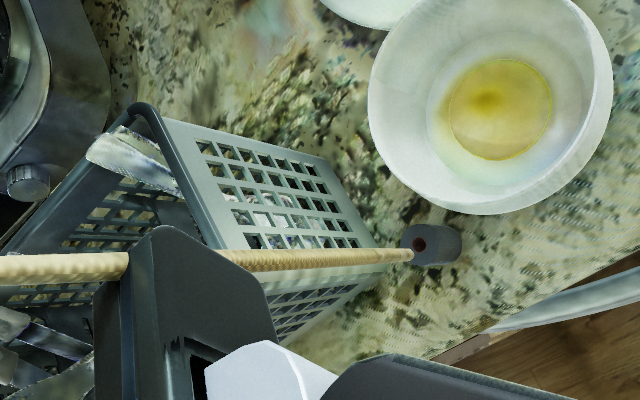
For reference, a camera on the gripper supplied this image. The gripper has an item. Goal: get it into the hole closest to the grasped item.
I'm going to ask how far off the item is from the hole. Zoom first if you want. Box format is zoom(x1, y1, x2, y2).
zoom(380, 200, 500, 320)
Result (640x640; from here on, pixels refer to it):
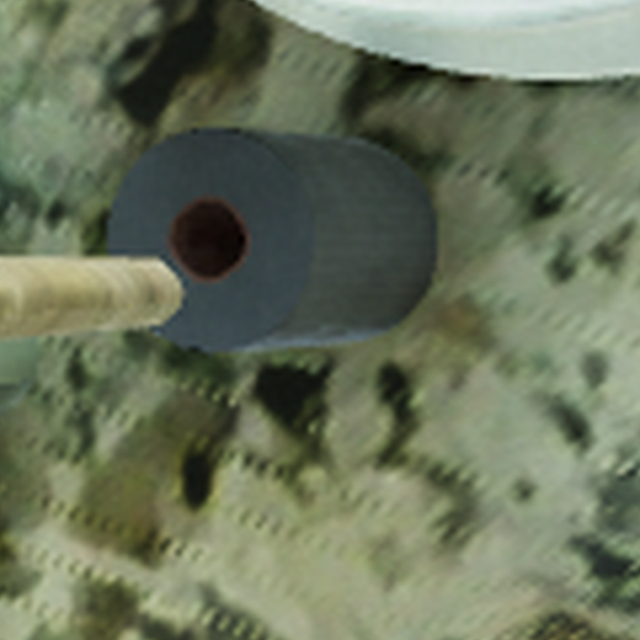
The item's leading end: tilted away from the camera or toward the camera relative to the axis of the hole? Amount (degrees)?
away, 13°
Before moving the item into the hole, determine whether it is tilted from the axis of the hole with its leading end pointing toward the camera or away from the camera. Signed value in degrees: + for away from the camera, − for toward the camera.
+13
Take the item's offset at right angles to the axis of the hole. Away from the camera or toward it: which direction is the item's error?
Toward the camera.
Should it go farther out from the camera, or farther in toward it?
Farther out from the camera, 7.5 mm.
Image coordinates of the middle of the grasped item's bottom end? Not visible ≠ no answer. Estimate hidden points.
(151, 292)
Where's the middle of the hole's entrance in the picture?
(208, 239)
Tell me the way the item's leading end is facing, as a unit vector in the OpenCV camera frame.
[0.34, 0.08, 0.94]
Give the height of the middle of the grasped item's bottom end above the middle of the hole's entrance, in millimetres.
30.2 mm
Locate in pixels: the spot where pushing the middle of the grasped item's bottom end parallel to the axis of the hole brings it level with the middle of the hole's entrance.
(287, 287)
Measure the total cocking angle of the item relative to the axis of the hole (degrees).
13°
